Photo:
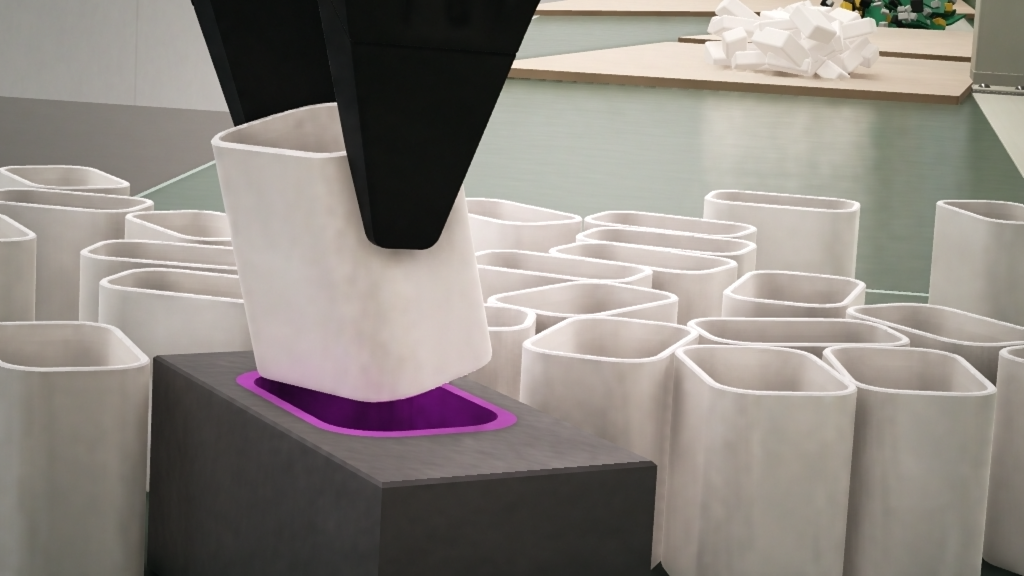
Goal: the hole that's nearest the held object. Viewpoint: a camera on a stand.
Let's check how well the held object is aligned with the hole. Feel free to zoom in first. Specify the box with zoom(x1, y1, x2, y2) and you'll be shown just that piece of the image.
zoom(120, 70, 540, 490)
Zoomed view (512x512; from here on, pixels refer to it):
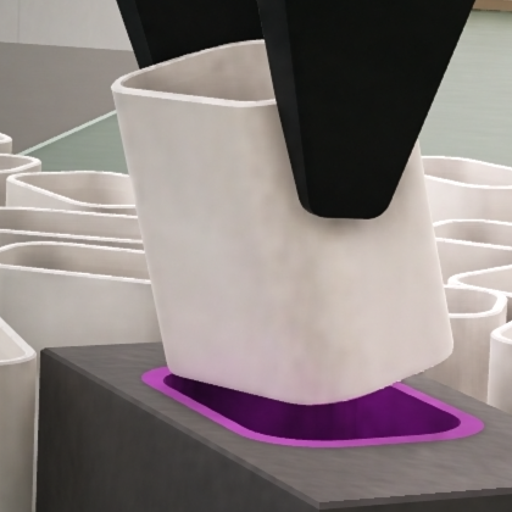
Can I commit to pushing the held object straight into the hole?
No. Tilt the held object's top 13 degrees right and 6 degrees to the far side, pivoting on its bottom. Turn it 12 degrees clockwise, as seen from its top. Then push it straight in.
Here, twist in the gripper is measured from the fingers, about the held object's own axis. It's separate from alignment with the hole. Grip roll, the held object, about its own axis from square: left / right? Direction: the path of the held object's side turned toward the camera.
Right
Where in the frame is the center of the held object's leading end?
[309, 360]
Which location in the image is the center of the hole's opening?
[308, 400]
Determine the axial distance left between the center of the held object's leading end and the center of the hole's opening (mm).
5.7 mm
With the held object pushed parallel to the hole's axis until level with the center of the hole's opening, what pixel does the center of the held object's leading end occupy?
[307, 400]
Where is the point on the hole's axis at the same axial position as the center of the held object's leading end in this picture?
[310, 360]
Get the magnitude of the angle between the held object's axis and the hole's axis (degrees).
14 degrees
